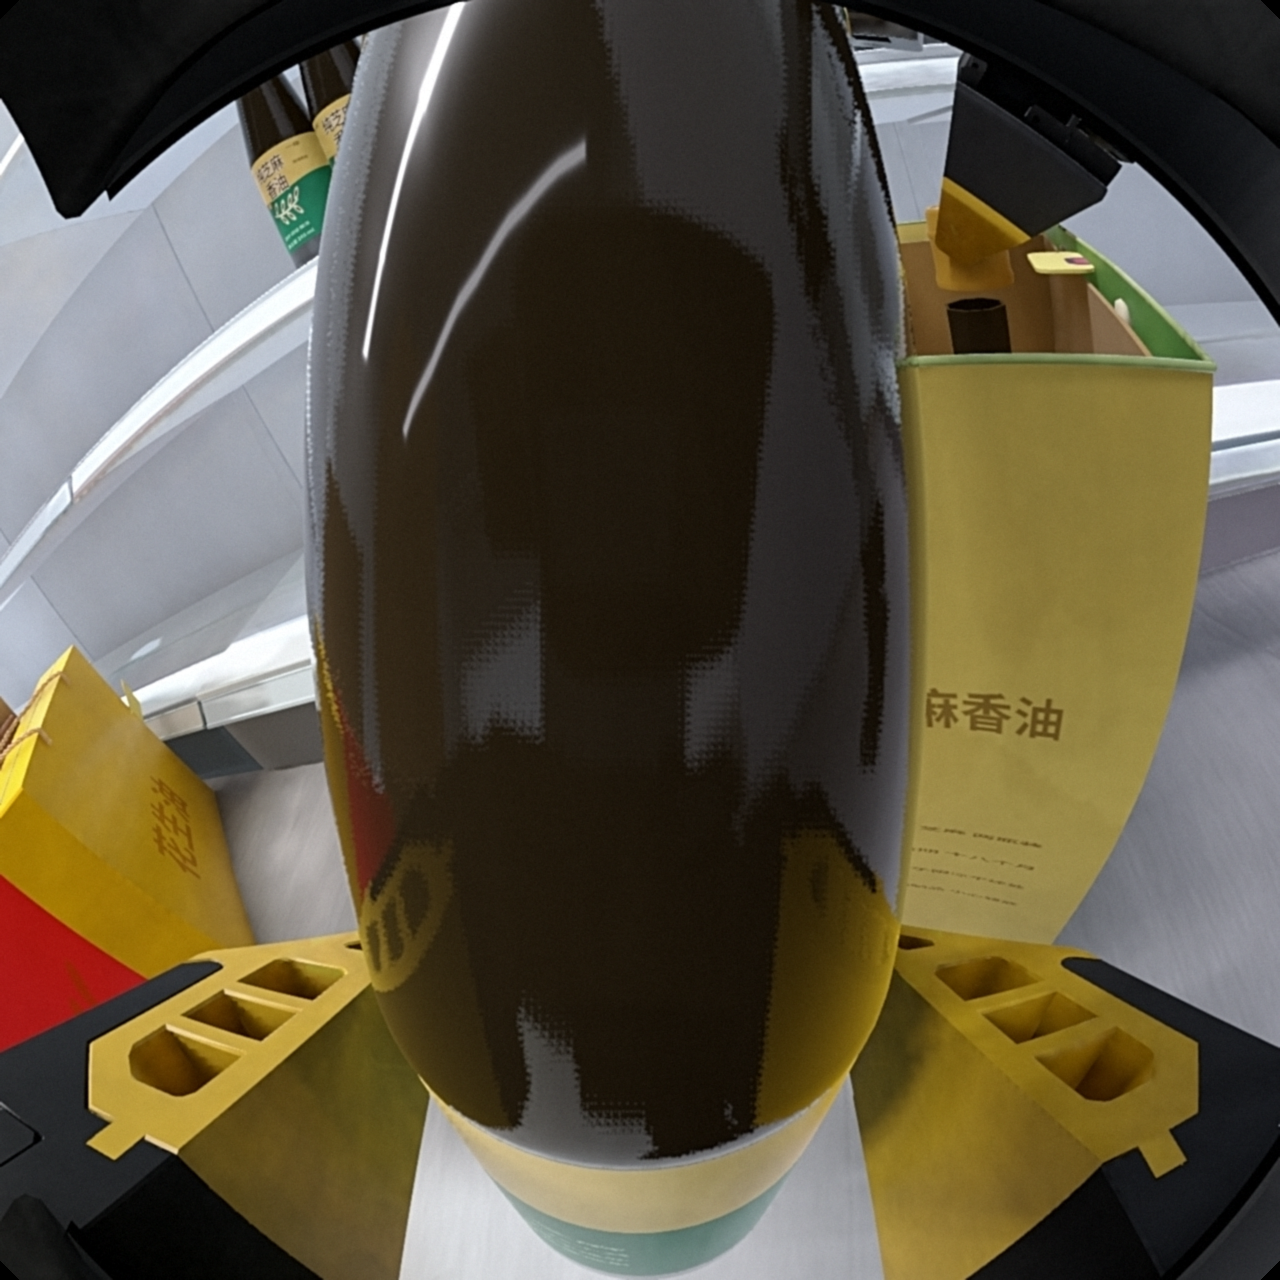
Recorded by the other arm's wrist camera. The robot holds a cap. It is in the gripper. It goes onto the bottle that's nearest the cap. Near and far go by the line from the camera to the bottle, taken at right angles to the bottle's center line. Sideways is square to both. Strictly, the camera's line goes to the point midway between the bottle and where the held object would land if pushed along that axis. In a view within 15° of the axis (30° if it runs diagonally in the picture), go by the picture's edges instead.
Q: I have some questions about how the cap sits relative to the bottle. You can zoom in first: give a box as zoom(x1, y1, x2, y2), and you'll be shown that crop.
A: zoom(900, 210, 1020, 330)
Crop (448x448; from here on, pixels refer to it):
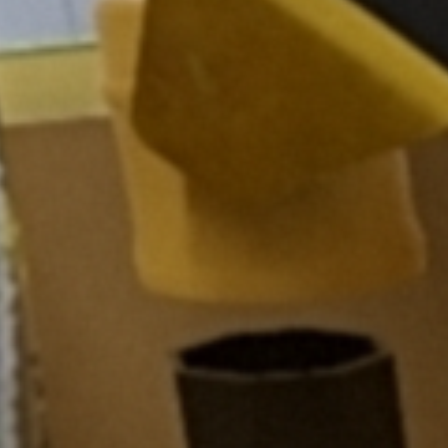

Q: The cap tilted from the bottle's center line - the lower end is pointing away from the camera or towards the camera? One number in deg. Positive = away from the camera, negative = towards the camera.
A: 1

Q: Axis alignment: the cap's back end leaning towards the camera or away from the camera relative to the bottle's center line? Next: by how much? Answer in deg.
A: 1° towards

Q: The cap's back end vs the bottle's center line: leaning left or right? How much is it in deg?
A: 1° right

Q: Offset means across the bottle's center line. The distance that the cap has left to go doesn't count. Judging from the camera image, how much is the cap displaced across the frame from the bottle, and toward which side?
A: 2.2 mm toward the right

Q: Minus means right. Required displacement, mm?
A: 2.2 mm

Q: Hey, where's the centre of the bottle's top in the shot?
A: (277, 351)

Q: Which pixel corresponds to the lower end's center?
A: (282, 270)

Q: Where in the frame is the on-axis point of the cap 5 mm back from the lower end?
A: (275, 228)

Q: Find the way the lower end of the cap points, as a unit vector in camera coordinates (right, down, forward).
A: [0.34, 0.72, 0.60]

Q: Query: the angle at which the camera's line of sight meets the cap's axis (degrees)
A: 78

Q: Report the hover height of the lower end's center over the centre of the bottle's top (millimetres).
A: 10.3

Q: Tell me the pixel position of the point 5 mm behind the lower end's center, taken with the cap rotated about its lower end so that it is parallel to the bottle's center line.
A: (275, 227)

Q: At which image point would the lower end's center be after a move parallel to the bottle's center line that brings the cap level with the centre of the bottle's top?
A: (296, 355)

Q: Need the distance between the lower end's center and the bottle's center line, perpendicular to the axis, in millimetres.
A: 3.7
